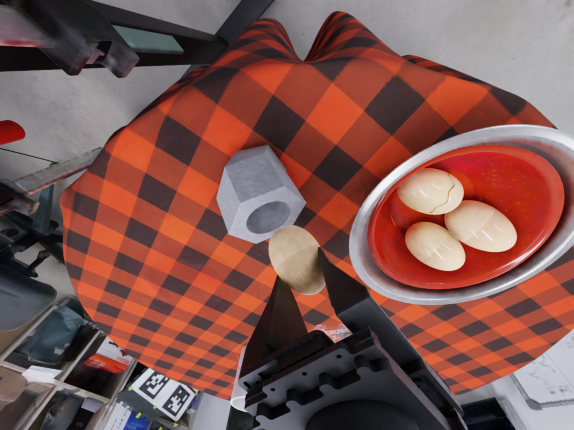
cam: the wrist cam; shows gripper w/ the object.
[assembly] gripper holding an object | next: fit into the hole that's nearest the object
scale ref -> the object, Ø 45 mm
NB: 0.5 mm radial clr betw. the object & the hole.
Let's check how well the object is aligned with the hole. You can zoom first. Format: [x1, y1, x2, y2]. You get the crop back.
[190, 160, 360, 330]
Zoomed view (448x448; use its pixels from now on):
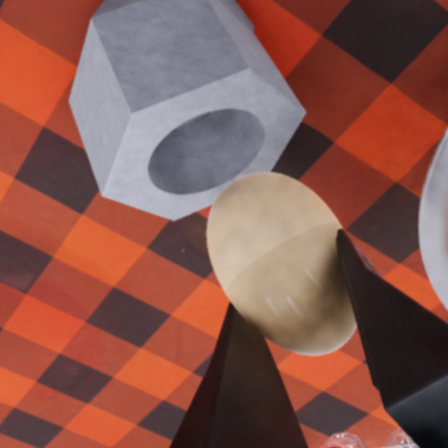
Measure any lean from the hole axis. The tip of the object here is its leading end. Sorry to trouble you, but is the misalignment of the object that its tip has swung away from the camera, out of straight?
No
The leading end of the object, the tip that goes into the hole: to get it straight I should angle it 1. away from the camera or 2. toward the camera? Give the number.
1
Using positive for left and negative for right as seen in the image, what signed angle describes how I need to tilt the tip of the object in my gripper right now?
-5°
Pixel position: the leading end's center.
(235, 182)
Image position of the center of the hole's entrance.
(208, 154)
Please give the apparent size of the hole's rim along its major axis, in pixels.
126 px
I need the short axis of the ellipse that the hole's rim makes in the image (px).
72 px
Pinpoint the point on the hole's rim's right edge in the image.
(263, 126)
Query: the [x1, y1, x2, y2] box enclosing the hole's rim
[147, 108, 264, 194]
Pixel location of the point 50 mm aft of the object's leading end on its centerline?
(312, 306)
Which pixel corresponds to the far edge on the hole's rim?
(223, 183)
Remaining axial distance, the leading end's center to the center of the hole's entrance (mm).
16.2 mm
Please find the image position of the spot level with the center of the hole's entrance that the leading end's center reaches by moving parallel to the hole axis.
(218, 149)
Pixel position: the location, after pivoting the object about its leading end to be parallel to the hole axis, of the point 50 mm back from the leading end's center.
(299, 305)
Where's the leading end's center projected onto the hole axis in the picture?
(225, 187)
